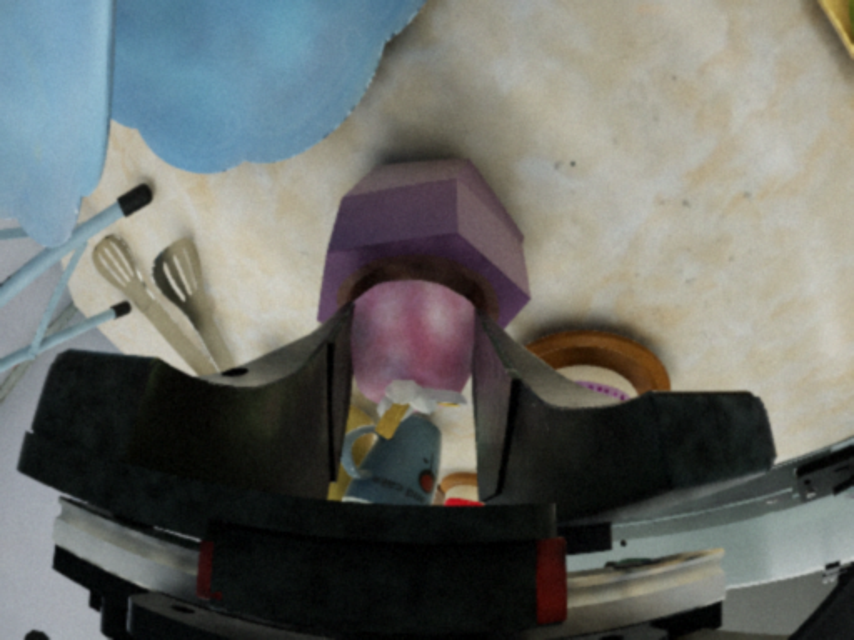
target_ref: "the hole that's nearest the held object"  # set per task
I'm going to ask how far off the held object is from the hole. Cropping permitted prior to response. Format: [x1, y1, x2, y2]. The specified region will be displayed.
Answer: [290, 200, 550, 460]
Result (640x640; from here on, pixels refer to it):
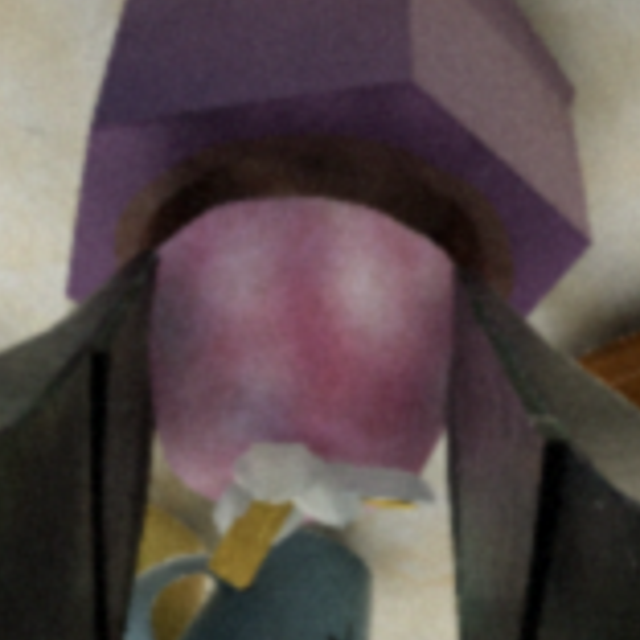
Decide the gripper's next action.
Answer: Tilt the held object's rear end 3 degrees away from the viewer, pivoting on its leading end. Then guide it straight in.
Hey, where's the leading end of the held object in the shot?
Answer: (304, 301)
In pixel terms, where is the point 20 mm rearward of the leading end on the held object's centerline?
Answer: (297, 405)
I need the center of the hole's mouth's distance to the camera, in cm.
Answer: 16.5 cm
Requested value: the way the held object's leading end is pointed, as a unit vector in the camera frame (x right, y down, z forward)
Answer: [0.04, -0.80, 0.60]
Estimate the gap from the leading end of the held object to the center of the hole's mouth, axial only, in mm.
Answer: 6
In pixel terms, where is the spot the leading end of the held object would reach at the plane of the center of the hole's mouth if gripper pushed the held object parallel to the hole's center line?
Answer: (306, 271)
